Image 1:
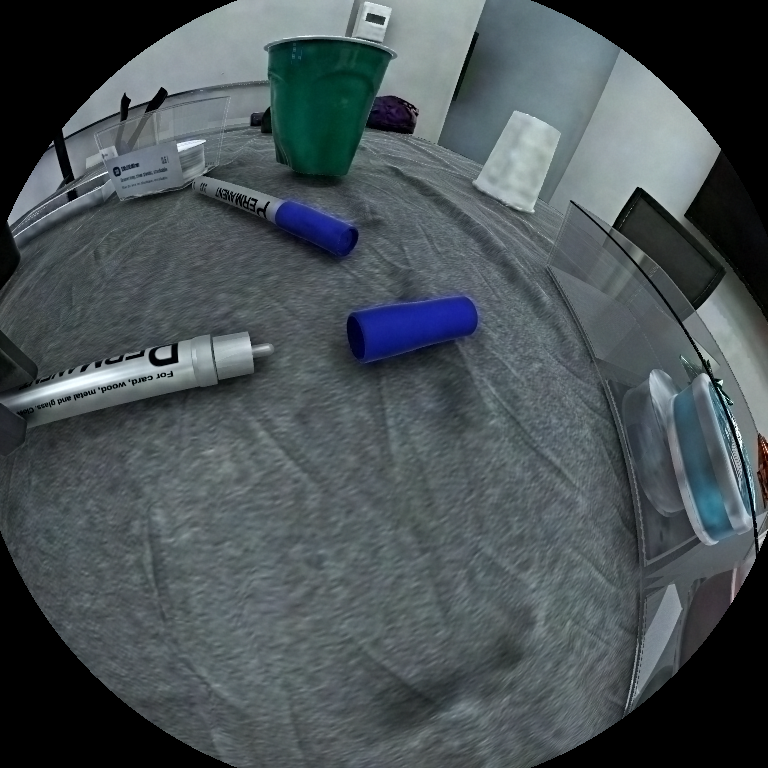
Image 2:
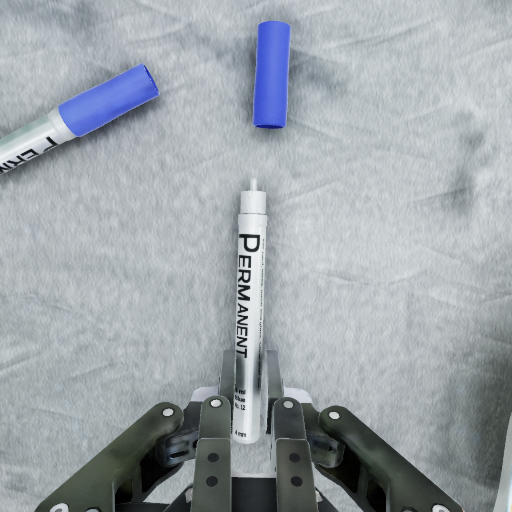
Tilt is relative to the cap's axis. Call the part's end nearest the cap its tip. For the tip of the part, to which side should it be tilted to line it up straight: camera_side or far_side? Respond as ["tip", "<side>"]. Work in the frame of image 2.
["tip", "camera_side"]

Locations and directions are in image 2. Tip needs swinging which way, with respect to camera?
Toward the camera.

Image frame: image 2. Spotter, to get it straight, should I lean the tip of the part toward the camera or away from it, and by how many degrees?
Toward the camera, 8.6°

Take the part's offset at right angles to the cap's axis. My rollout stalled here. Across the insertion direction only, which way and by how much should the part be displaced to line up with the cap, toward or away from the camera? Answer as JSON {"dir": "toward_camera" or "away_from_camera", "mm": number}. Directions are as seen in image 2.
{"dir": "toward_camera", "mm": 2.7}

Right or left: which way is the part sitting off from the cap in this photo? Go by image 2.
left
